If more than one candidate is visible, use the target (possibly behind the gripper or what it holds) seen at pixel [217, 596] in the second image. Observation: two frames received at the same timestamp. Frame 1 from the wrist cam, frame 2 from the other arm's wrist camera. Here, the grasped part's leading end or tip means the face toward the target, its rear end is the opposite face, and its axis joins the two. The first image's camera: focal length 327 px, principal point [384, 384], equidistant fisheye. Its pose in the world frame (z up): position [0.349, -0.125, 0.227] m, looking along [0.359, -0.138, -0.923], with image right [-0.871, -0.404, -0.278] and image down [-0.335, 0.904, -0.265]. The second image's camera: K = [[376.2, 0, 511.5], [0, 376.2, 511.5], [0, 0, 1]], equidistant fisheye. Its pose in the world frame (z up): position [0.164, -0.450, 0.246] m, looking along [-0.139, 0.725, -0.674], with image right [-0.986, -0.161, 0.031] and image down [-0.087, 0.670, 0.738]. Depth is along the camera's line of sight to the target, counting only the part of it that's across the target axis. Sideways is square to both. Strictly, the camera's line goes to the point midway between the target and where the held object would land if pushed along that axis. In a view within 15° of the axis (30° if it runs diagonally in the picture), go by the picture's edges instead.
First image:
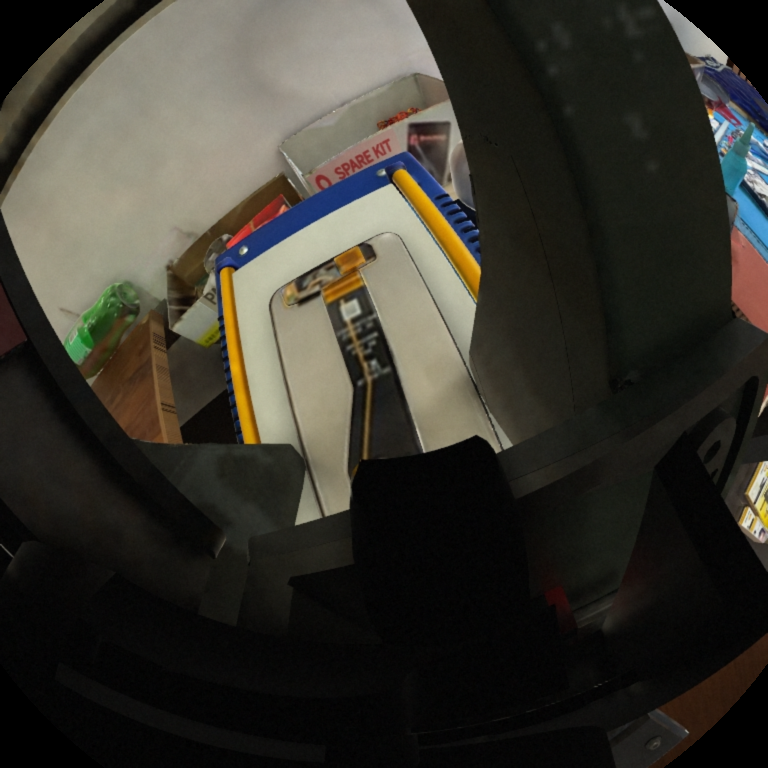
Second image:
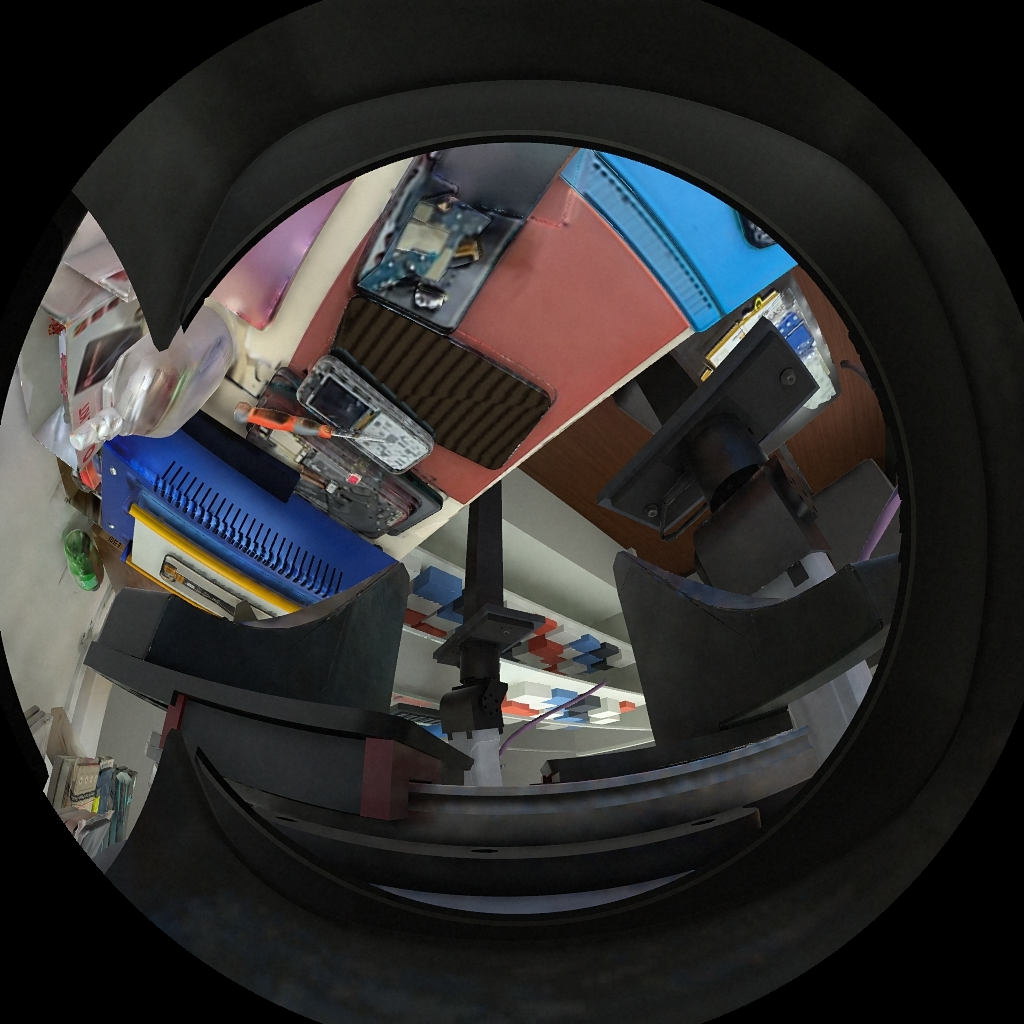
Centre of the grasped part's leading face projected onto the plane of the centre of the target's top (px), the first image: [382, 414]
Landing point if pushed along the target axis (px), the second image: [230, 603]
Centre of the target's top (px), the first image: [365, 382]
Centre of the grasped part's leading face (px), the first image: [380, 412]
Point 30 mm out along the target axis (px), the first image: [335, 357]
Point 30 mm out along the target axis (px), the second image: [207, 622]
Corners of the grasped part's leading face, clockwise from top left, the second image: [166, 551], [309, 633], [282, 644], [158, 574]
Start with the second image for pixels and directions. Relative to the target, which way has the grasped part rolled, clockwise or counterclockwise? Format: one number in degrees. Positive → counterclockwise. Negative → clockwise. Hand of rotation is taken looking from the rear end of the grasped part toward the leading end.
-1
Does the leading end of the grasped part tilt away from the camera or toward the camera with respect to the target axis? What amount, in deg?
Toward, 1°
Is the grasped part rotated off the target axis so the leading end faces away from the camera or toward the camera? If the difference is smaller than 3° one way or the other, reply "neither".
neither
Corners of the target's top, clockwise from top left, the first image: [229, 271], [397, 177], [605, 568], [330, 655]
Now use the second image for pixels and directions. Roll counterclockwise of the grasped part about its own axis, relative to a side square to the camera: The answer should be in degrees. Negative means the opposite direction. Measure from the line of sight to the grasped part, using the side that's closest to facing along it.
-10
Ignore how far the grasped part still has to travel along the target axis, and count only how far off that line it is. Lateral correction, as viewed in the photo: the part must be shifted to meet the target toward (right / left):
Left
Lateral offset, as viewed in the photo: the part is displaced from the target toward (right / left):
Right
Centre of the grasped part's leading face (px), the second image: [229, 605]
